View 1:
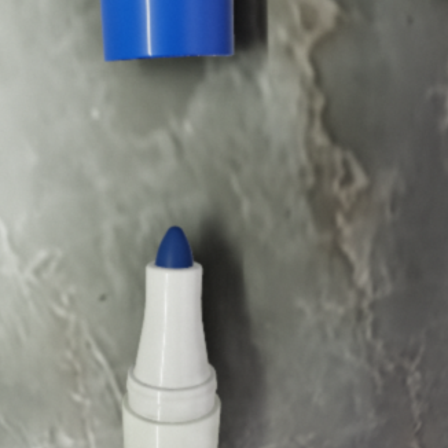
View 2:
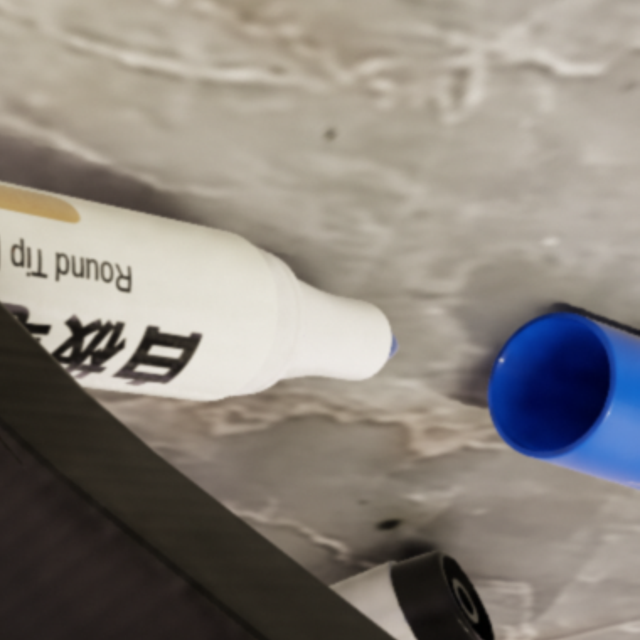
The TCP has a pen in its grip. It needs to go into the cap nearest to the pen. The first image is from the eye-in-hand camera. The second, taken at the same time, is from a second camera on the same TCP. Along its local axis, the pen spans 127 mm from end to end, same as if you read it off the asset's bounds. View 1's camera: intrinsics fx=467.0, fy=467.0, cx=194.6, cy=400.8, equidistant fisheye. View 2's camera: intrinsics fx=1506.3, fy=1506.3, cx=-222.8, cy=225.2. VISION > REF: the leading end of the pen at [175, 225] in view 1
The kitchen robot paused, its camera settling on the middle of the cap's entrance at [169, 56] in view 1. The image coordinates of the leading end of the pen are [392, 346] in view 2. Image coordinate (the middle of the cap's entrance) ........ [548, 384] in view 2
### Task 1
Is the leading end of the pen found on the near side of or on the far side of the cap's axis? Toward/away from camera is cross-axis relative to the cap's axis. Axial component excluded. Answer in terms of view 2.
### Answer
Near side
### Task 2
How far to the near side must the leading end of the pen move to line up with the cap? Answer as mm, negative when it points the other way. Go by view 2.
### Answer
-2
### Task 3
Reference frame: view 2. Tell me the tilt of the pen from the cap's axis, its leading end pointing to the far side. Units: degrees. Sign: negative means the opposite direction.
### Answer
12.4
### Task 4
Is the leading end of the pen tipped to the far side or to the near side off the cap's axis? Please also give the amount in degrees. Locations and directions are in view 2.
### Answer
12.4 degrees to the far side
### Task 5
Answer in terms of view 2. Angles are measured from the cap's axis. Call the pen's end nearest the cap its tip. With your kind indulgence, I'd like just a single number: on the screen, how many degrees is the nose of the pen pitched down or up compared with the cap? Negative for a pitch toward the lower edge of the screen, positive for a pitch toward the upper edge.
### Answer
+5.3°
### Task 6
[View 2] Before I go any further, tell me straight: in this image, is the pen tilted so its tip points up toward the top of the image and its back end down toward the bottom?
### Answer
Yes
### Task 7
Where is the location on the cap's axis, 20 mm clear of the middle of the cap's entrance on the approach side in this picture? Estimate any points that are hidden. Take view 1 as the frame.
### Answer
[176, 218]
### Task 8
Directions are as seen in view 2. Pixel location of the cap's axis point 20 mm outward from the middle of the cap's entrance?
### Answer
[387, 330]
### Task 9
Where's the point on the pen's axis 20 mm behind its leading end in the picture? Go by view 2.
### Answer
[240, 320]
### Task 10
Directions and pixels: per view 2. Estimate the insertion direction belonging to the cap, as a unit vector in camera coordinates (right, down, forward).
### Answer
[0.90, 0.28, 0.35]
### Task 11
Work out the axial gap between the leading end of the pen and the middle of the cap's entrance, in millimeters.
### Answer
20
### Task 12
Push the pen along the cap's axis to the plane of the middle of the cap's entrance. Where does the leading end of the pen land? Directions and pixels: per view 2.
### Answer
[557, 401]
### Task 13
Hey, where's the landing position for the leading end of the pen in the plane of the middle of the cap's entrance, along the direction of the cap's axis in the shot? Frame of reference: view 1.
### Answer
[167, 56]
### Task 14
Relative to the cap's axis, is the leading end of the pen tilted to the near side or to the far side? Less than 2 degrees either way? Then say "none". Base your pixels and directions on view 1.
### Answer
Far side
